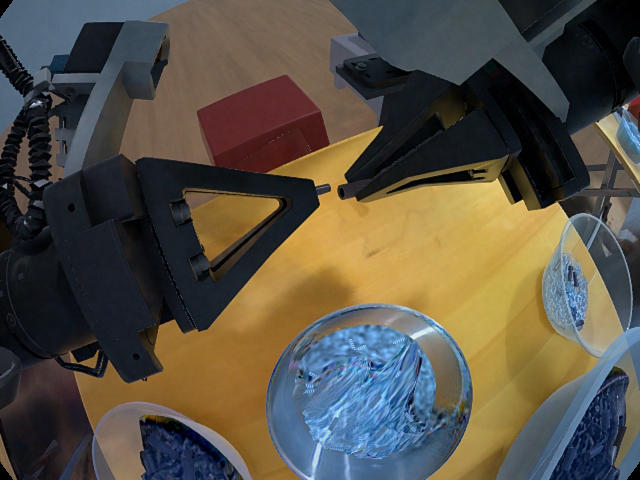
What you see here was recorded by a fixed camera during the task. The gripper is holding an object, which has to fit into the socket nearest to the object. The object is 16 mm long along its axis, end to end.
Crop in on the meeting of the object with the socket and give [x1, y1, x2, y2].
[270, 130, 370, 230]
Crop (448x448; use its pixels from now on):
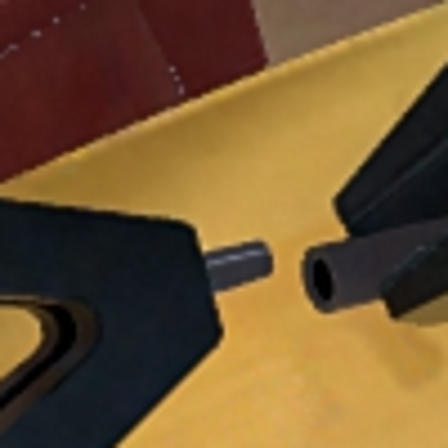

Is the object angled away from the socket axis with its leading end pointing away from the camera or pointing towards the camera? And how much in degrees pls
Hard to tell from this view: somewhere between 7° towards and 22° away. A closer look or another angle would help.

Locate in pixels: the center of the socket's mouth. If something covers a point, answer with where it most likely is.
[320, 281]

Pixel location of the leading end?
[264, 257]

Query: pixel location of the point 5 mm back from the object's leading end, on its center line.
[226, 268]

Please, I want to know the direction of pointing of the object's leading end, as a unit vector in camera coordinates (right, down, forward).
[0.88, -0.33, 0.35]

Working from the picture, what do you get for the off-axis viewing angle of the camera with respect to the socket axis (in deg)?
62°

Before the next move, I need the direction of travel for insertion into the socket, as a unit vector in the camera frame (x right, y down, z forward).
[0.89, -0.28, 0.36]

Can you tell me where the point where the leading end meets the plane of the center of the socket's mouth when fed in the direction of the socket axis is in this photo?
[312, 247]

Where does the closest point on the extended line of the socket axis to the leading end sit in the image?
[272, 292]
